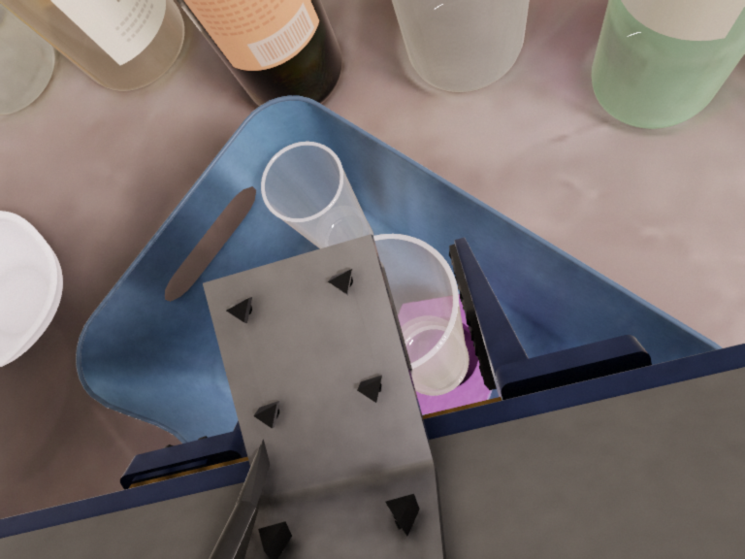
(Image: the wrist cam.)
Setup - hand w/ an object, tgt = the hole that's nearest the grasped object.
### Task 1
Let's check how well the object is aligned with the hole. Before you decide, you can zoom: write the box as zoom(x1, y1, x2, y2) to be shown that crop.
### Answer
zoom(340, 300, 490, 450)
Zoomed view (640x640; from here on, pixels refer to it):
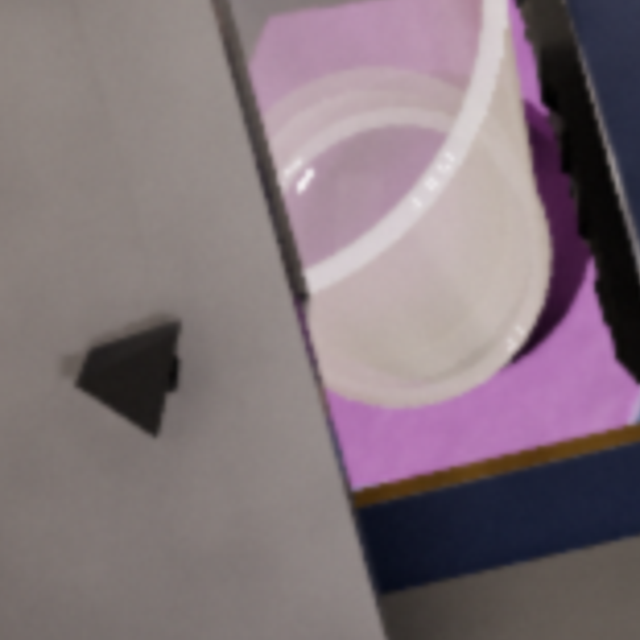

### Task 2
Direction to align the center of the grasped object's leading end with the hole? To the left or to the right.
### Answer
right

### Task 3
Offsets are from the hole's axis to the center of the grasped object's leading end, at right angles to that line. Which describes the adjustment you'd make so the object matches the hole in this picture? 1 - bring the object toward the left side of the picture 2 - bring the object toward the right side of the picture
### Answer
2

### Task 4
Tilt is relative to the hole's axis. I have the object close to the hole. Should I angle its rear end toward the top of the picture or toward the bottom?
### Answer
Bottom

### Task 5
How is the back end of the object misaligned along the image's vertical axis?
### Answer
Tilted up

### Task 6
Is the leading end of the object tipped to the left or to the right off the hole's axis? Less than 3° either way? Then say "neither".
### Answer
neither

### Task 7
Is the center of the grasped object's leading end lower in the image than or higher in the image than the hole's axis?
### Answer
lower

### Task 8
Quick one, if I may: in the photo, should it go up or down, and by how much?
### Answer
Up, 4.0 mm
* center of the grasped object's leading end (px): [400, 256]
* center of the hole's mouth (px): [435, 224]
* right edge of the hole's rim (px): [593, 220]
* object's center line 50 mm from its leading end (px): [322, 162]
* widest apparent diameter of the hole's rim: 313 px
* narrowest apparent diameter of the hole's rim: 309 px
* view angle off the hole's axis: 8°
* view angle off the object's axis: 13°
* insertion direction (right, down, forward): [0.21, 0.24, 0.95]

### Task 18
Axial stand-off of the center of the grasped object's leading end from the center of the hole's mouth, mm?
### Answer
Hard to tell when looking along the axis: roughly 0 to 8 mm. A side view would help.
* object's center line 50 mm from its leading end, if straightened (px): [344, 201]
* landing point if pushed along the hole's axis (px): [403, 259]
